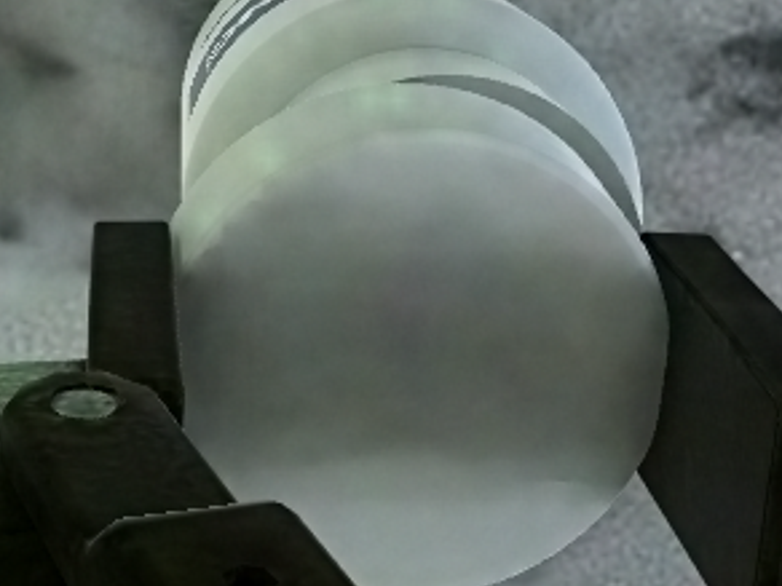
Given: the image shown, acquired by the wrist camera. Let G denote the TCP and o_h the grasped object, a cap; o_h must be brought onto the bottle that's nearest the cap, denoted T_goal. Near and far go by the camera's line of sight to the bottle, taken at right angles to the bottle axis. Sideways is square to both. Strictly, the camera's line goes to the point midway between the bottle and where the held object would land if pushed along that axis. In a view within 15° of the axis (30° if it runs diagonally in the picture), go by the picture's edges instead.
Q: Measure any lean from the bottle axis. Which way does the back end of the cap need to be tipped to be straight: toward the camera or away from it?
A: The back end needs to be tipped toward the camera.
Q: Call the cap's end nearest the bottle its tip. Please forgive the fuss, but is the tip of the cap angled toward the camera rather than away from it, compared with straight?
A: Yes
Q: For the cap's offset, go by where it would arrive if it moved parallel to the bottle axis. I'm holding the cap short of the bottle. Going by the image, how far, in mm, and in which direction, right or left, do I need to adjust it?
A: 6.4 mm, right
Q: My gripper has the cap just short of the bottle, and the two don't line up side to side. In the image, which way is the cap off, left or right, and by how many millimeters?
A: Left, 6.4 mm
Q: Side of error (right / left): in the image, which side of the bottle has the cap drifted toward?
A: Left
